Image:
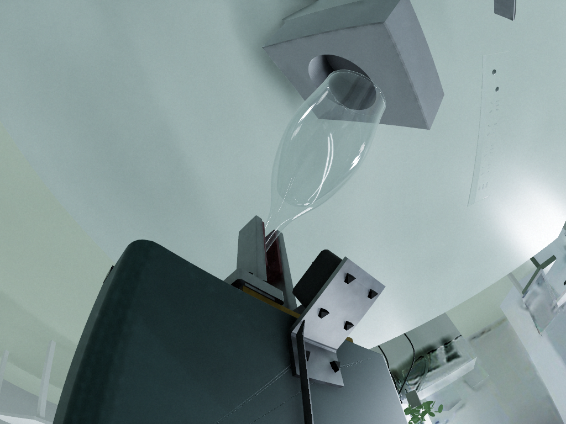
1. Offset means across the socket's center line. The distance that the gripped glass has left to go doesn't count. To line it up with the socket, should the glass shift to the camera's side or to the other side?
the other side
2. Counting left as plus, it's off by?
-13.6 mm
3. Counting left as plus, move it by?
13.6 mm
